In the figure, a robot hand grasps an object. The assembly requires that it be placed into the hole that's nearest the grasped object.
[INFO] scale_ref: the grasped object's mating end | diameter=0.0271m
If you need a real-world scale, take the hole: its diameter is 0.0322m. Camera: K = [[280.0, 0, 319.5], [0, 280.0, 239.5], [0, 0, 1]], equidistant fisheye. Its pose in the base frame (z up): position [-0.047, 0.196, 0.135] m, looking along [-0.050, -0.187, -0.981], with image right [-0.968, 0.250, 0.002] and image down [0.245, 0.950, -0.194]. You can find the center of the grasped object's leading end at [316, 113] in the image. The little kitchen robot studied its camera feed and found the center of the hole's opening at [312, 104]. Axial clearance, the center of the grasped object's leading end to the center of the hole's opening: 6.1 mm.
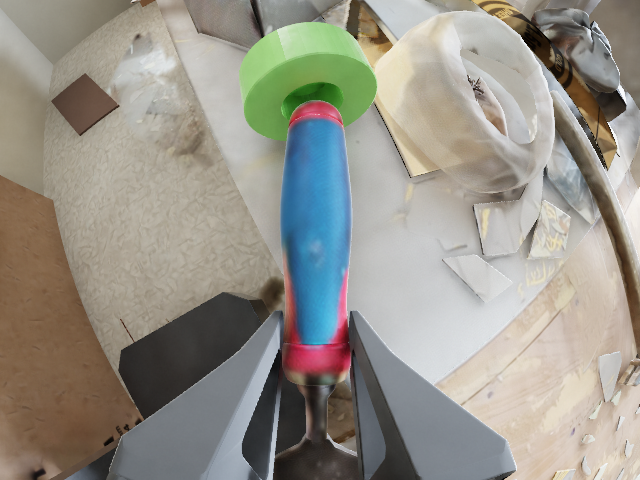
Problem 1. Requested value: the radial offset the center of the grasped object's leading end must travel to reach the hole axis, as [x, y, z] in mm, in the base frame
[0.0, 0.0, -0.1]

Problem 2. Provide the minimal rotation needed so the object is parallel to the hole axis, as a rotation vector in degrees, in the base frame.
[-4, 0, 14]

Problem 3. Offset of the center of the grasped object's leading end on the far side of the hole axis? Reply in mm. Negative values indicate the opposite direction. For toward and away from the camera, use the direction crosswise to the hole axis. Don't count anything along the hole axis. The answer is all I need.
-0.1

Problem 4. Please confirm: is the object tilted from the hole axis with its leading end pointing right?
yes

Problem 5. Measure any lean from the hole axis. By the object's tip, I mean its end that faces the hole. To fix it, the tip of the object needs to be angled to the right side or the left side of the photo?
It needs to be angled to the left side.

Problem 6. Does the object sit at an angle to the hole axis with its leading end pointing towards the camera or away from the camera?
away

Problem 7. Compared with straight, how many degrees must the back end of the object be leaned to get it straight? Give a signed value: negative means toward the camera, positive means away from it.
+7°
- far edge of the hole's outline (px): [318, 120]
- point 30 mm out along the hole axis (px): [328, 153]
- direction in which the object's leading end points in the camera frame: [-0.01, -0.96, 0.27]
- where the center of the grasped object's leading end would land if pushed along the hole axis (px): [313, 104]
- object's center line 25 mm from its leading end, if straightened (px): [329, 155]
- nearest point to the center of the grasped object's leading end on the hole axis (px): [315, 113]
